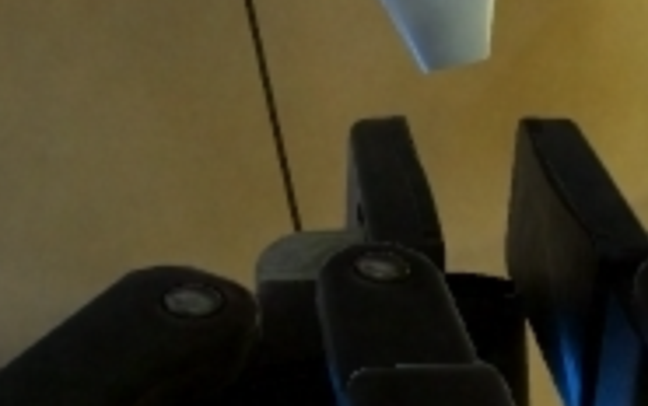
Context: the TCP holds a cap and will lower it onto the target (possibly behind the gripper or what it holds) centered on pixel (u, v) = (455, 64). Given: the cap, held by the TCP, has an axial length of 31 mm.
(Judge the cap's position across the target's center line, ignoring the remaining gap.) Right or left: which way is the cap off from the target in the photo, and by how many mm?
Left, 4.9 mm

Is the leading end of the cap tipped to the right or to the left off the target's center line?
right

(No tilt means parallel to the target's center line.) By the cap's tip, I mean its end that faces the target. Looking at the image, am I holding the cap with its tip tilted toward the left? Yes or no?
No

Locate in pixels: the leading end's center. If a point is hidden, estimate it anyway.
(460, 284)

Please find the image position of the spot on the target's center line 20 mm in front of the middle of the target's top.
(489, 223)

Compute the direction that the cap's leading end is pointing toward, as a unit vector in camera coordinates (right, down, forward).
[0.02, -1.00, -0.09]

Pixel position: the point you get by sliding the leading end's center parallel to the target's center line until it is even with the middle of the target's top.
(415, 74)

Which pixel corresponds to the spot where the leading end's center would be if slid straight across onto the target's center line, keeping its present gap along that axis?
(500, 273)
